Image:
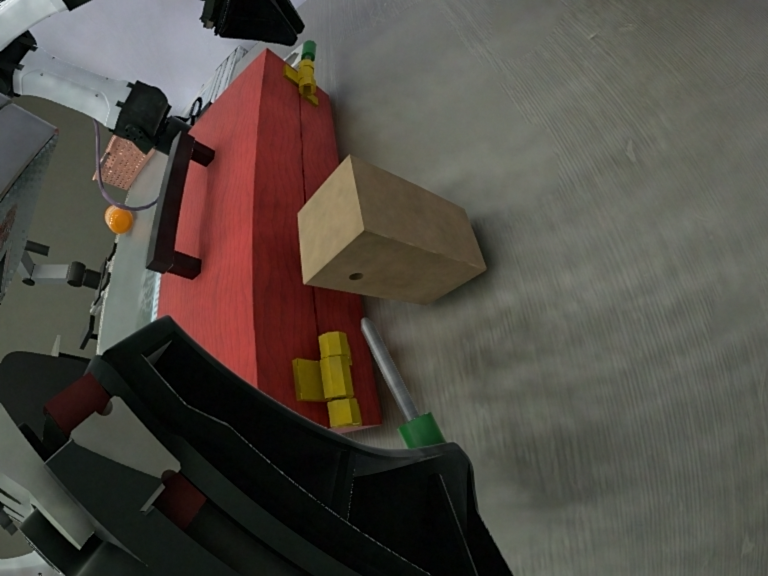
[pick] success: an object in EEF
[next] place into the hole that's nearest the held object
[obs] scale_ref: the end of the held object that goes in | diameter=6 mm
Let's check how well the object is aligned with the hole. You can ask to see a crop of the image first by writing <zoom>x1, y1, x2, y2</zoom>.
<zoom>300, 210, 480, 390</zoom>
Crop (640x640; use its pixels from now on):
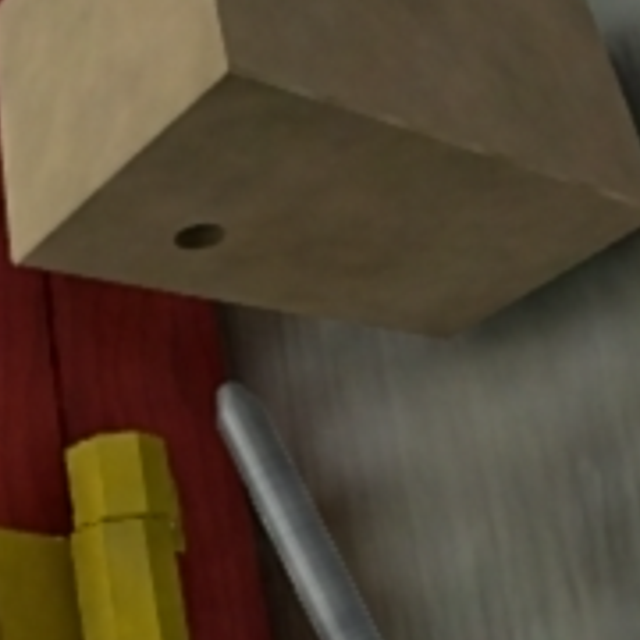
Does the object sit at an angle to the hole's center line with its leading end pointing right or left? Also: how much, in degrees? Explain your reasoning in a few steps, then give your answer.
Leading end at (227, 387)
30 mm back along its center line: (334, 606)
If it were straight, that would be at (271, 627)
The difference has a component of 65.1 px right
At about 8.76 px/mm, that's 65.1 / 8.76 = 7.4 mm
Its back end leans asin(7.4 / 30) = 14° that way, so its leading end points left
Answer: left, 14°
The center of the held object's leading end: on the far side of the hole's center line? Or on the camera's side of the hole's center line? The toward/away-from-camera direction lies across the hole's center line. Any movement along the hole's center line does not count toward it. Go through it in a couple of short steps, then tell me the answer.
Leading end at (227, 387), hole at (199, 236)
Gap along the axis ≈ 18.7 mm
Pushed straight in, it lands at (203, 252)
Its miss has a component of 15.8 px away from the camera
Scale that way ≈ 3.65 px/mm
Offset = 15.8 / 3.65 = 4.3 mm
Answer: far side
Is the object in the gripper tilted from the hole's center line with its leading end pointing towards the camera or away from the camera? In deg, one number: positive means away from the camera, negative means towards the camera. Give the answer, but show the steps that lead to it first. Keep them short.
If it were straight, the object would be seen about 69° from end-on
It's seen about 68° from end-on
Its back end leans 69 - 68 = 1° towards the camera, so its leading end points away from the camera
Answer: +1
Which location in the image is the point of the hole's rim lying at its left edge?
(173, 241)
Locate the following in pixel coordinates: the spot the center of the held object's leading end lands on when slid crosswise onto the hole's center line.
(224, 374)
